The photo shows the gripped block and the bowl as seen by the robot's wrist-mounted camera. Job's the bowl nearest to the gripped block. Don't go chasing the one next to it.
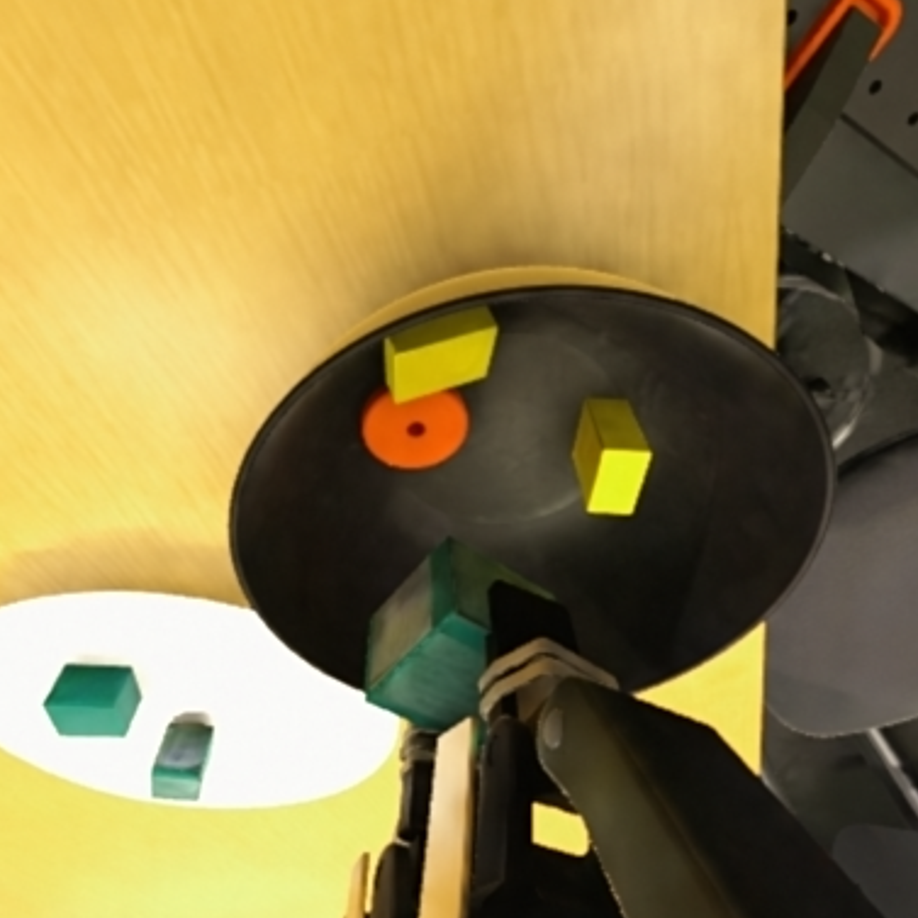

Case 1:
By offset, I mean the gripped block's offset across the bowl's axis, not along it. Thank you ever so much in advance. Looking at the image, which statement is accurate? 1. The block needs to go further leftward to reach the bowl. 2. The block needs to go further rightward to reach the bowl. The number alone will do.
2
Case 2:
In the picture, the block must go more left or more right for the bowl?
More right
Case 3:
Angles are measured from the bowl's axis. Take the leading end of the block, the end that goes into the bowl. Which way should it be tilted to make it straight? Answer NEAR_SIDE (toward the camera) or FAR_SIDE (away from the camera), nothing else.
NEAR_SIDE
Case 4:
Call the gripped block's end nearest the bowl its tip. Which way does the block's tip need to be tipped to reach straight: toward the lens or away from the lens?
Toward the lens, by 6.6°.
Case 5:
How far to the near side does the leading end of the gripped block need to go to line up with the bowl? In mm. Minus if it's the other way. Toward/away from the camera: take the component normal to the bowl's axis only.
3.2
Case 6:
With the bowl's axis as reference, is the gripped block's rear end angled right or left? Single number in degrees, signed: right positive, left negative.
1.9
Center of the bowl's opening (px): (530, 564)
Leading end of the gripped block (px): (462, 606)
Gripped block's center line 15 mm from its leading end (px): (466, 649)
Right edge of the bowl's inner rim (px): (818, 530)
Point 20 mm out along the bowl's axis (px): (542, 623)
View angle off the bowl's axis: 49.9°
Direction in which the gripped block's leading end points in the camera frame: [-0.06, -0.47, 0.88]
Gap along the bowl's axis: 9.2 mm
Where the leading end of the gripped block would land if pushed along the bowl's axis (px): (460, 580)
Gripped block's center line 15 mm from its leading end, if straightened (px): (465, 653)
